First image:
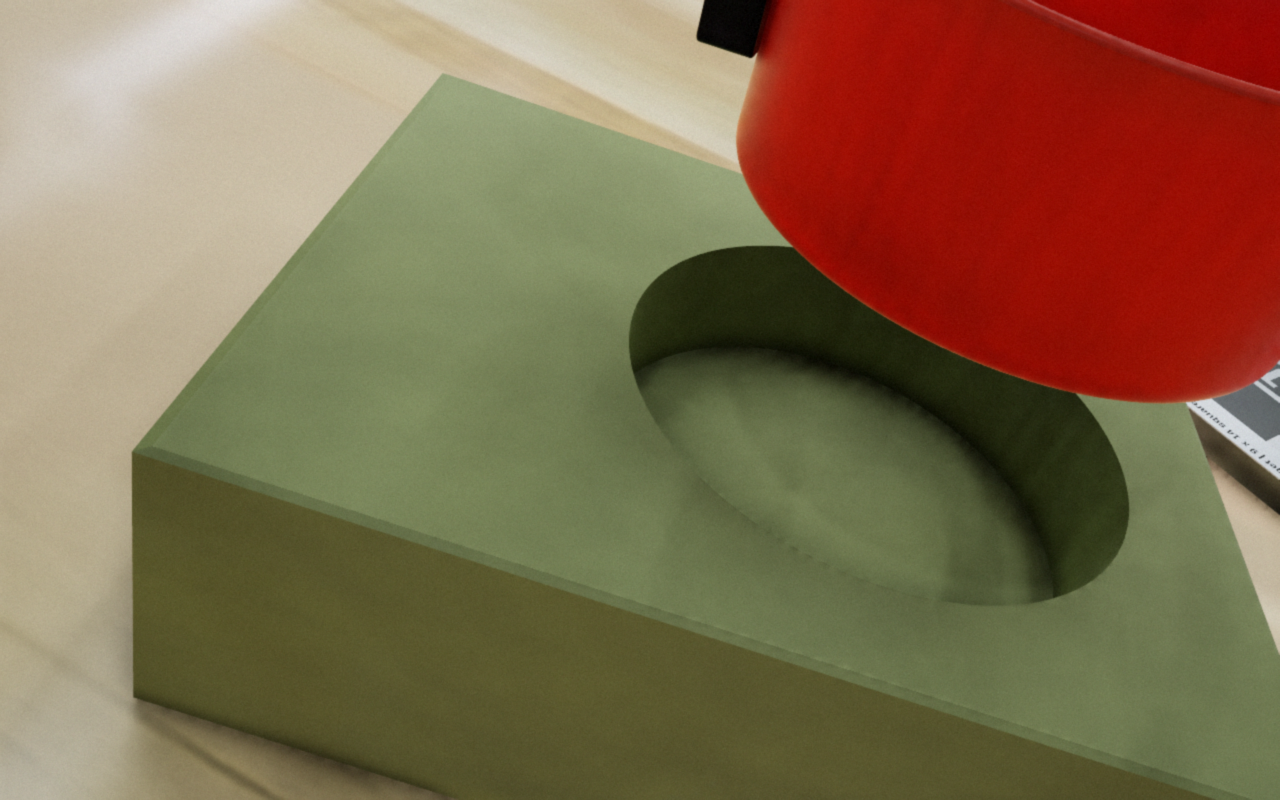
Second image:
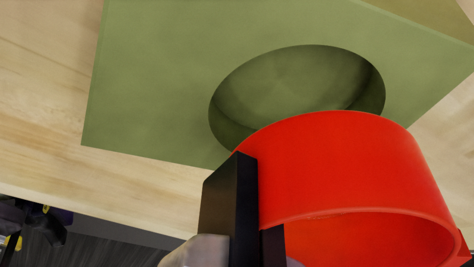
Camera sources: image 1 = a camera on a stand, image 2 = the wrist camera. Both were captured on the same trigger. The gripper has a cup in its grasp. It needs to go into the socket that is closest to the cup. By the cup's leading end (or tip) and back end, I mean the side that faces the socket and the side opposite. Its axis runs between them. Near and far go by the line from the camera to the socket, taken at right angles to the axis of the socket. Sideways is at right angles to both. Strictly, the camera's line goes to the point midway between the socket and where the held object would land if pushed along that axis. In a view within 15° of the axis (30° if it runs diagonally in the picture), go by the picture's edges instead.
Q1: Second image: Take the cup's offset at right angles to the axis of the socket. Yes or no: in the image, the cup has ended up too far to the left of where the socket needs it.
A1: No
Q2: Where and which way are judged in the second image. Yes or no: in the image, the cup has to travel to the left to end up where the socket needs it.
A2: Yes
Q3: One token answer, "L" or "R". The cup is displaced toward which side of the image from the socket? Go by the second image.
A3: R
